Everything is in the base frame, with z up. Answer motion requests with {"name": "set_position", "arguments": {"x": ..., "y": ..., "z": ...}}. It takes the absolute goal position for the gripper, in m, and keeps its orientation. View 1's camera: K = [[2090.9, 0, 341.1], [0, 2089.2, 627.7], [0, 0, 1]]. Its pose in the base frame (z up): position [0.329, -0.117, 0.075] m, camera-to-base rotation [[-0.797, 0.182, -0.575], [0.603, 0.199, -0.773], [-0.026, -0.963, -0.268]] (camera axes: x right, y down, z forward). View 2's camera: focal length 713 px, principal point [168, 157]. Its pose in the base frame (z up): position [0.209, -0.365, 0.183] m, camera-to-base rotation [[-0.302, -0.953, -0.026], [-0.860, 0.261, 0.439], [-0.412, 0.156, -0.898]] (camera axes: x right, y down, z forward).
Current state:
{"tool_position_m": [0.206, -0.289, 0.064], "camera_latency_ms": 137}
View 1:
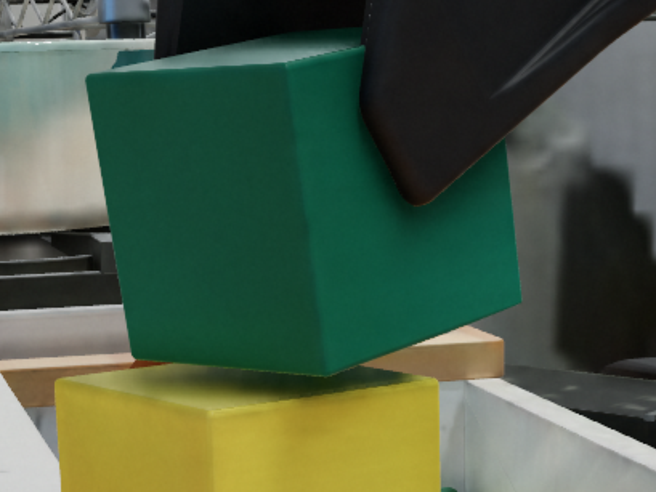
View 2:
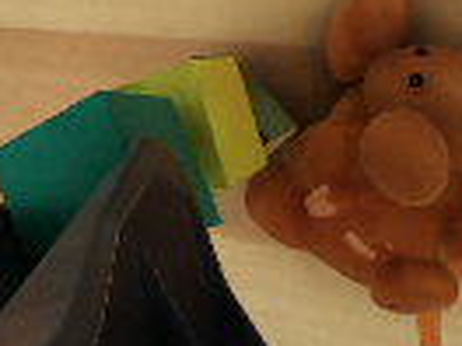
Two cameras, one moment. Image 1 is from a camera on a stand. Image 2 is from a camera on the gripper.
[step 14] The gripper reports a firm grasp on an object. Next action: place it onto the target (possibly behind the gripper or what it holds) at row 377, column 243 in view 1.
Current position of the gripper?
[0.206, -0.289, 0.064]

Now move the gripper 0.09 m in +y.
{"name": "set_position", "arguments": {"x": 0.206, "y": -0.199, "z": 0.064}}

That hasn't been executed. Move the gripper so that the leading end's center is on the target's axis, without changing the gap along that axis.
{"name": "set_position", "arguments": {"x": 0.214, "y": -0.292, "z": 0.064}}
